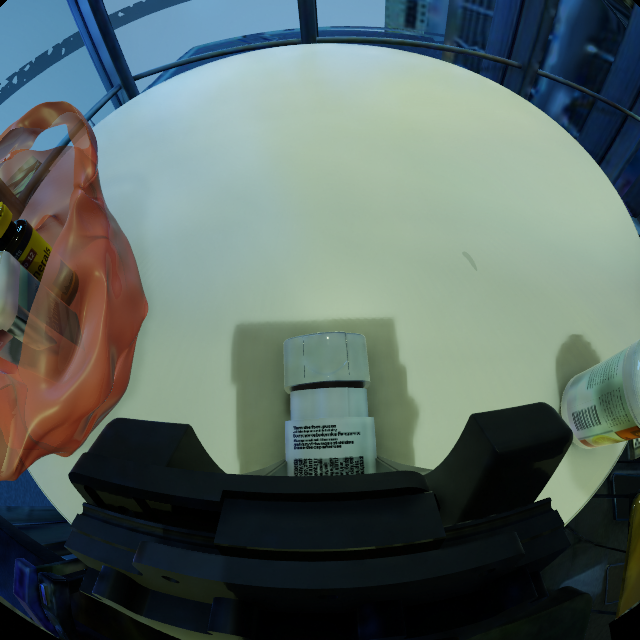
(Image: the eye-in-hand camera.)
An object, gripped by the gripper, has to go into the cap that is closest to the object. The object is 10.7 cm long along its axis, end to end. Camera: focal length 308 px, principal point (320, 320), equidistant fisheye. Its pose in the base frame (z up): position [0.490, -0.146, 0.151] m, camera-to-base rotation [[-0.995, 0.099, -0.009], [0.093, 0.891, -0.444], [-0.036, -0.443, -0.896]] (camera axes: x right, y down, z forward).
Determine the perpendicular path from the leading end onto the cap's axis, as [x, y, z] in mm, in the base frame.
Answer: [0.3, 0.0, -0.2]
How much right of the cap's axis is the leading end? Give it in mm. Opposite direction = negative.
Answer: +0.3
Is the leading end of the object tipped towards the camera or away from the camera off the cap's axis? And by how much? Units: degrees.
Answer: Towards, 1 degree
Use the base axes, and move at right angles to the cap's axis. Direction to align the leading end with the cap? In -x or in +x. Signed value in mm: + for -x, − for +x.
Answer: -0.3
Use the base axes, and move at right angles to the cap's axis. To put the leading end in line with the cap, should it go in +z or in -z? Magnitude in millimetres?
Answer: Unclear from this view: somewhere between 8.0 mm -z and 2.0 mm +z. I'd look again from closer, or from another side.
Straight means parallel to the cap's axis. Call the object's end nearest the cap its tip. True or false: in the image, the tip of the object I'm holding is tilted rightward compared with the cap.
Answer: True
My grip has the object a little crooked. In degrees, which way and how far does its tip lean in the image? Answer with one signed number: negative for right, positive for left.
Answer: -2°
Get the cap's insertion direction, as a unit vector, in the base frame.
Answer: [-0.03, -1.00, 0.00]
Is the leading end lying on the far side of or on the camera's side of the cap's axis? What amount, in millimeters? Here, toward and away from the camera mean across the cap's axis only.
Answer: Can't tell exactly from this view: somewhere between 8.0 mm to the camera's side and 3.0 mm to the far side. I'd look again from closer, or from another side.
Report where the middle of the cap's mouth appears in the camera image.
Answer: (327, 388)
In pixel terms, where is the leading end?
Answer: (328, 393)
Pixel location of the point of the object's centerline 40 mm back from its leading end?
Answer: (331, 468)
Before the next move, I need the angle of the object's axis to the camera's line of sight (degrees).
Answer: 78 degrees
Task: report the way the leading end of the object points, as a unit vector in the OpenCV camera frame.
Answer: [-0.03, -0.90, 0.43]
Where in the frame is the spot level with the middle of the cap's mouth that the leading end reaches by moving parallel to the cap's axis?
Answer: (328, 387)
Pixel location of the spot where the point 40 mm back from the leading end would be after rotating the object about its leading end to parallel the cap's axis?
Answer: (333, 468)
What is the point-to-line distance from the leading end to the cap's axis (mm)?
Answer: 0.3 mm
